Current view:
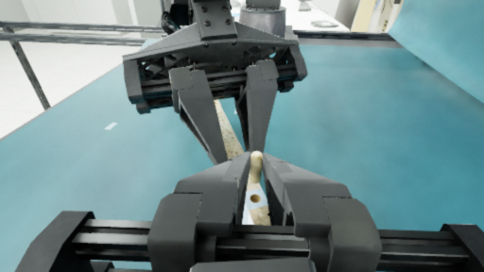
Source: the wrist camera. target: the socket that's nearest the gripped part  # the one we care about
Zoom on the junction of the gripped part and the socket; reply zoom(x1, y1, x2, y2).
zoom(200, 140, 300, 240)
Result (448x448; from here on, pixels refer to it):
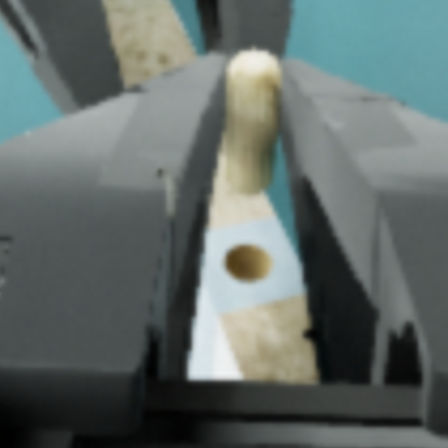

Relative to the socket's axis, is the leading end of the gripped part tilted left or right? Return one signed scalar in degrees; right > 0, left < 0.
0

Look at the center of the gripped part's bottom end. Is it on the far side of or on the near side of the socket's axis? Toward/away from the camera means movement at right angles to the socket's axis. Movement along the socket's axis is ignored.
far side

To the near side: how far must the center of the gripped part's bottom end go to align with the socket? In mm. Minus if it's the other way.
4.8

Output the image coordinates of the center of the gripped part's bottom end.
x=248, y=182

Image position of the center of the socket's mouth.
x=247, y=263

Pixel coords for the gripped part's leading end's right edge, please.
x=273, y=183

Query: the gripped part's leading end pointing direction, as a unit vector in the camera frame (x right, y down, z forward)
[-0.01, 0.81, 0.59]

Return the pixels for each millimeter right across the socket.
6.2

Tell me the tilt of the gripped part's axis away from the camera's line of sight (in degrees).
44

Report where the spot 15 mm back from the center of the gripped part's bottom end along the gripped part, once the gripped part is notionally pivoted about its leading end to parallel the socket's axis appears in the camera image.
x=251, y=111

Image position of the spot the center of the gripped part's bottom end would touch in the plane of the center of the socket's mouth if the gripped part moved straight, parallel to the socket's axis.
x=245, y=240

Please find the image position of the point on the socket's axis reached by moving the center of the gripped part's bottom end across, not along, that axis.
x=250, y=204

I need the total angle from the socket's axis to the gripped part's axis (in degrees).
1
